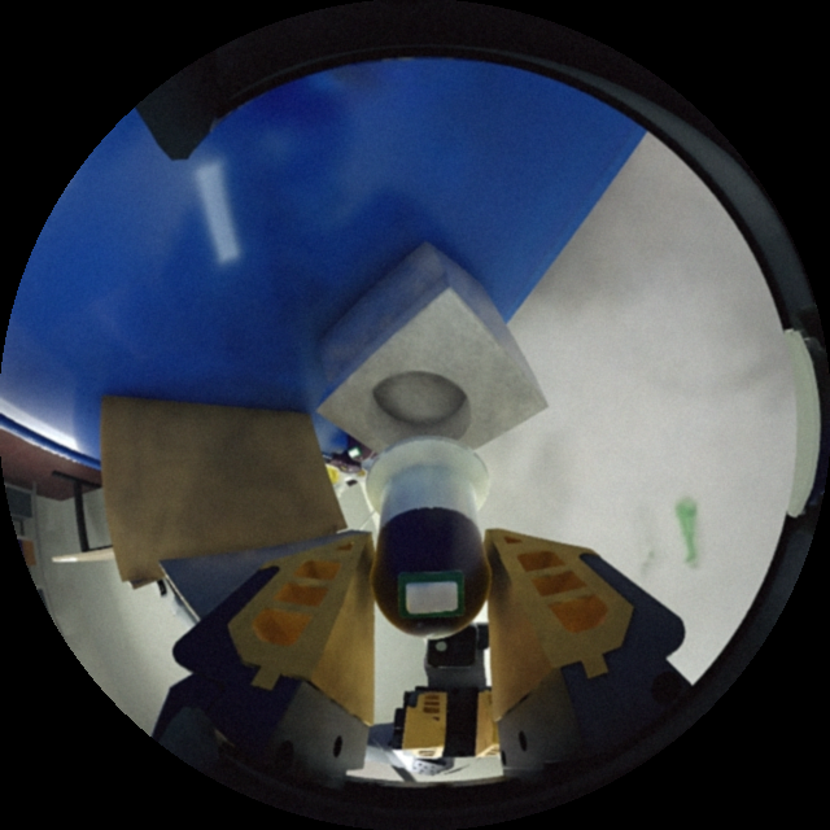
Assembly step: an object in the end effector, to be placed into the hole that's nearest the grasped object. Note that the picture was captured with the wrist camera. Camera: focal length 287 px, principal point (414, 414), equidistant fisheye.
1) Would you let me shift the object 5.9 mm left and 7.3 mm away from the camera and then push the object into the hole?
No. That move goes the wrong way. Swing the object's tail end 2 degrees left and 16 degrees away from the camera, pivoting on its leading end. Shift the object 5.9 mm left and 7.3 mm toward the camera. Then slide it straight in.

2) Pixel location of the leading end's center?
(427, 488)

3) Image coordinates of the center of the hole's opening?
(417, 416)

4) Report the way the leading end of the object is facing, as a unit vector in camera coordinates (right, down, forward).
[0.01, -0.43, 0.90]

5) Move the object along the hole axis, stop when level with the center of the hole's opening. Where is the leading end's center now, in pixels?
(429, 428)

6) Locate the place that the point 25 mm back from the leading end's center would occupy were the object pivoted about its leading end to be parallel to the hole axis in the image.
(425, 546)
